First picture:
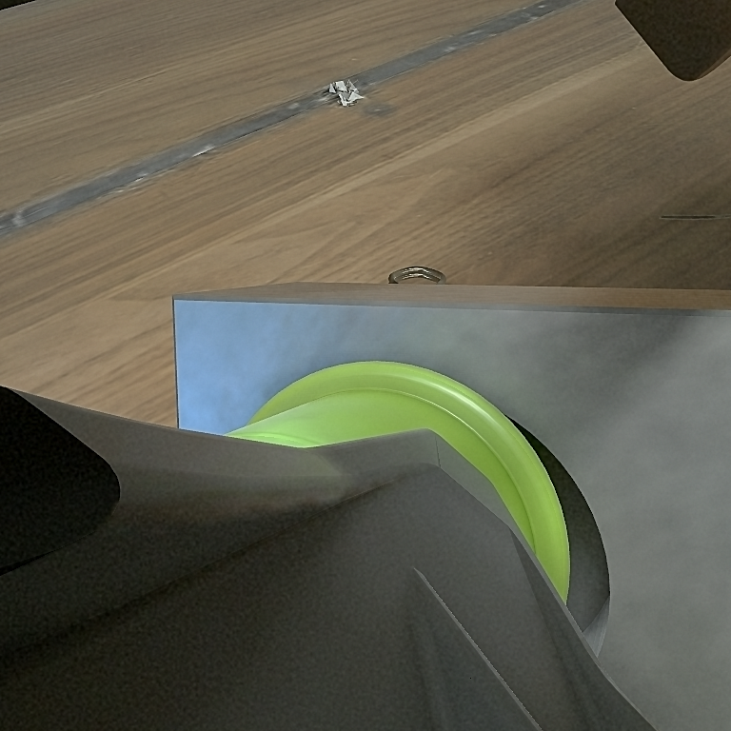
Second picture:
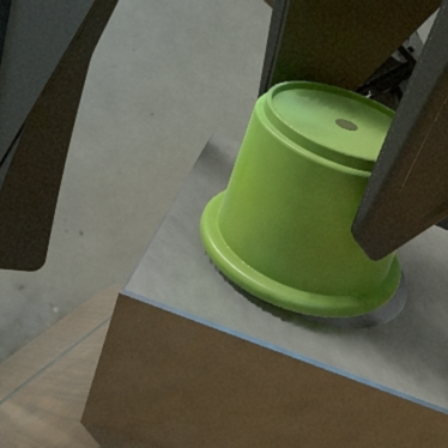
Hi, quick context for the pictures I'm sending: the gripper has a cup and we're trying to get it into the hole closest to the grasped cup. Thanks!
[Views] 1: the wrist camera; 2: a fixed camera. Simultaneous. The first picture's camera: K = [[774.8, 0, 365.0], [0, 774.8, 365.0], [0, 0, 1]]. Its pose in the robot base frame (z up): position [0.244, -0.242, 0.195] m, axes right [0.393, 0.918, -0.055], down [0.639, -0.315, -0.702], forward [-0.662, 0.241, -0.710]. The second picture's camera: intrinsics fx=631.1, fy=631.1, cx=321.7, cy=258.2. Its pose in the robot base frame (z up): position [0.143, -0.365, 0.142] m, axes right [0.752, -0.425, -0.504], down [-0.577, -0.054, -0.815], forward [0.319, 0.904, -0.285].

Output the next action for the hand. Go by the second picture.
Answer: Tilt the cup's tail end 5° to the right, pivoting on its leading end. Move the cup 3.4 mm to the right and 4.4 mm further from the camera. Then guide it straight in.
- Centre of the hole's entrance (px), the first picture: (412, 570)
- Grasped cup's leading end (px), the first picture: (381, 545)
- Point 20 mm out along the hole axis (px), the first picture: (357, 638)
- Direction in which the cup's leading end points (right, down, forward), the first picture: [0.37, -0.06, 0.93]
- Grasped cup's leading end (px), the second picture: (301, 248)
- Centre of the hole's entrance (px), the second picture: (314, 252)
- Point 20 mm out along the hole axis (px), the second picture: (346, 189)
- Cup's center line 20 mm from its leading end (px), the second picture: (326, 179)
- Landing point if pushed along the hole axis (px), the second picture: (298, 255)
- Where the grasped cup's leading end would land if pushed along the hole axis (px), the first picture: (387, 539)
